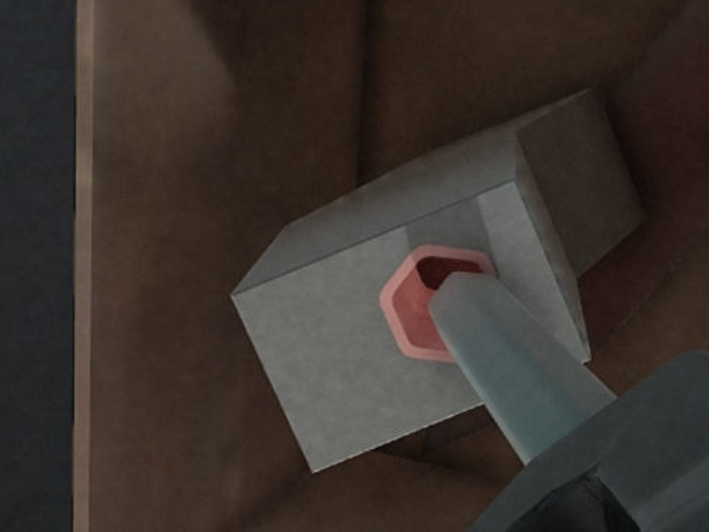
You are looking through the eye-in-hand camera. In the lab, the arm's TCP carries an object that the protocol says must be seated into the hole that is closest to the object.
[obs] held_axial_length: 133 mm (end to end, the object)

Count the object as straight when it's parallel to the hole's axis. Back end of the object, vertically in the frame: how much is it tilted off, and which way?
2°, up
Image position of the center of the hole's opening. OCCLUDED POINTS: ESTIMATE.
(444, 304)
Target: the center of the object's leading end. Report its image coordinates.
(468, 308)
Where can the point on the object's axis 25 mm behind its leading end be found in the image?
(503, 352)
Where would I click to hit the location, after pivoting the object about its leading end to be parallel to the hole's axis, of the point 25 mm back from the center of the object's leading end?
(461, 363)
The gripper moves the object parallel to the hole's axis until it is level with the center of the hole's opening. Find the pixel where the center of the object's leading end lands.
(468, 306)
